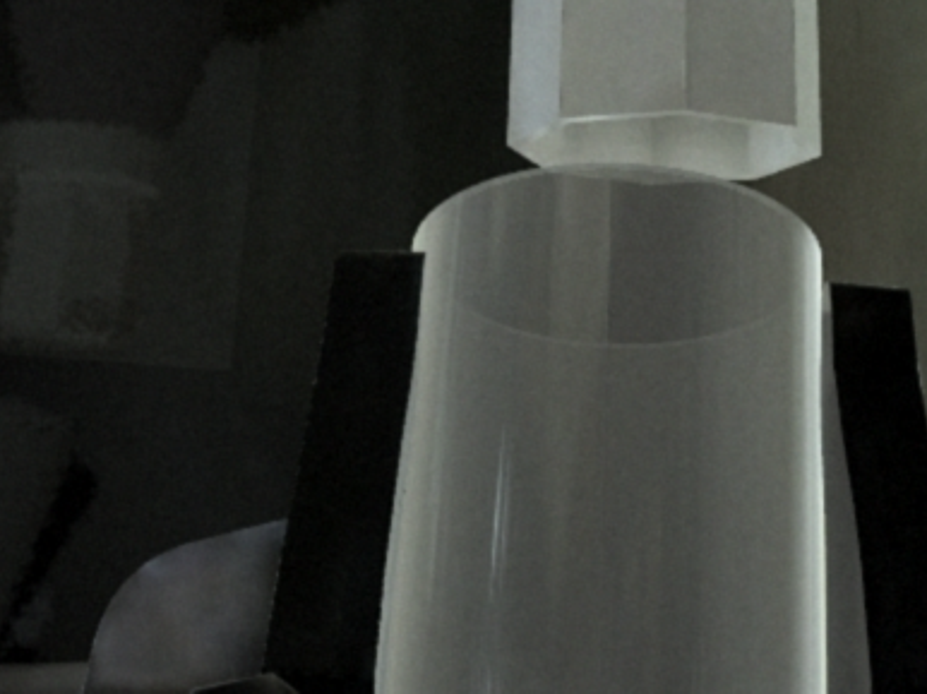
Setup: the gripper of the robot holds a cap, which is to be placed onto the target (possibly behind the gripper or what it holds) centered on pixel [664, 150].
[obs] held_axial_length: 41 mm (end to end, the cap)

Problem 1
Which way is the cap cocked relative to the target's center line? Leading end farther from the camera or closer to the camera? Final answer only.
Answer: farther
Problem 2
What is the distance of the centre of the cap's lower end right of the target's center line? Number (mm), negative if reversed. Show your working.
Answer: Leading end at [616, 264], target at [664, 150]
Gap along the axis ≈ 12.7 mm
Pushed straight on, it lands at [619, 125]
Its miss has a component of 45.5 px left
Scale that way ≈ 10.74 px/mm
Offset = 45.5 / 10.74 = 4.2 mm
So: -4.2
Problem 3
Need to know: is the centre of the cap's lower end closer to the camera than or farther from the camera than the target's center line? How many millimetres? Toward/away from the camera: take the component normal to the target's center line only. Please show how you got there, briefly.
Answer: Leading end at [616, 264], target at [664, 150]
Gap along the axis ≈ 12.7 mm
Pushed straight on, it lands at [619, 125]
Its miss has a component of 25.0 px closer to the camera
Scale that way ≈ 2.63 px/mm
Offset = 25.0 / 2.63 = 9.5 mm
So: closer, 9.5 mm
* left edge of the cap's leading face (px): [413, 260]
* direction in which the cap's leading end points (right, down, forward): [0.02, -0.81, 0.58]
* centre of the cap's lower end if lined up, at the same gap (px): [663, 282]
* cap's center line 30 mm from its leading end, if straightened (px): [611, 630]
